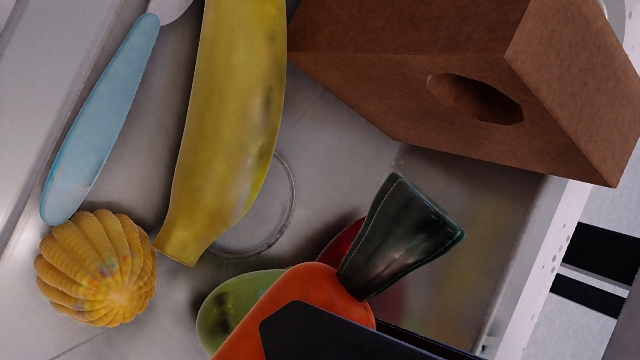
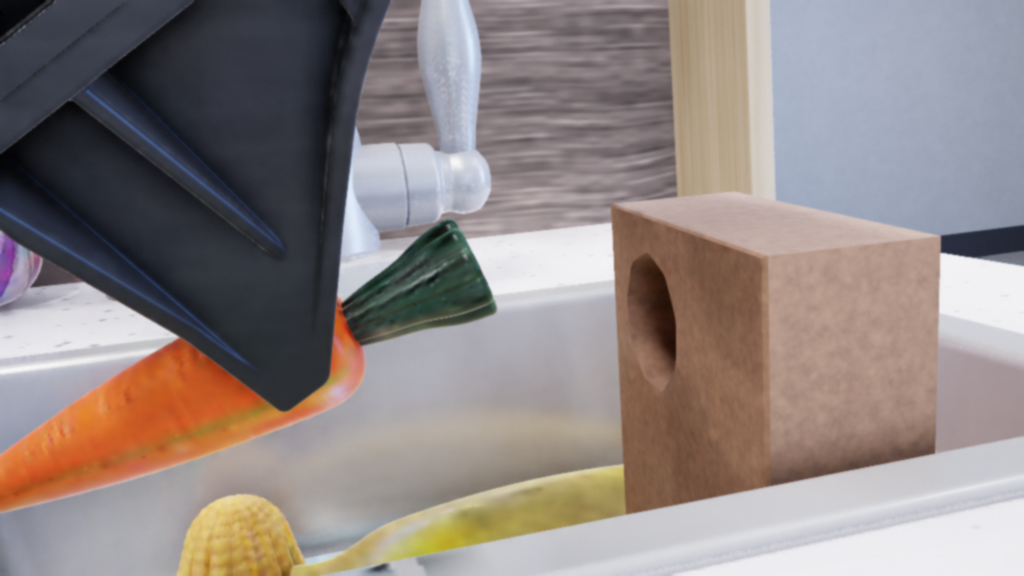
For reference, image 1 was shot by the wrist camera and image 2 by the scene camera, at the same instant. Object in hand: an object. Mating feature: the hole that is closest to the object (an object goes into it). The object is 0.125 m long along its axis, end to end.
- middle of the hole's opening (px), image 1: (473,100)
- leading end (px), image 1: (432,199)
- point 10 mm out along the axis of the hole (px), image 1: (458,131)
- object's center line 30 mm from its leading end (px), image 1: (347,285)
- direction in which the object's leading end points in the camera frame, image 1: [0.68, -0.72, -0.14]
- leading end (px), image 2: (477,262)
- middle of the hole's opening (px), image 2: (650,321)
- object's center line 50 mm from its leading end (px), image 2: (268,361)
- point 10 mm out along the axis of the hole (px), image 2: (605,327)
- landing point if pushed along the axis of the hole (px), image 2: (625,246)
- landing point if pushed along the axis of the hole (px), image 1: (491,76)

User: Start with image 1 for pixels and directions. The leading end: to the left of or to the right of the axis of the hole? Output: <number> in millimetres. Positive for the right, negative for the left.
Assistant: 1.6

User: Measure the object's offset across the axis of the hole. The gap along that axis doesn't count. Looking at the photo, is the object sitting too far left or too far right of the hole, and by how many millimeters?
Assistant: Too far right, 1.6 mm

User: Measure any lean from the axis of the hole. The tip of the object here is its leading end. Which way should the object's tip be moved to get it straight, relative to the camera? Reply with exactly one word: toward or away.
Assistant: away

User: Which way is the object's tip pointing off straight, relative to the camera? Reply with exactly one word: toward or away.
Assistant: toward

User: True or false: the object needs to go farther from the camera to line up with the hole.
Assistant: True
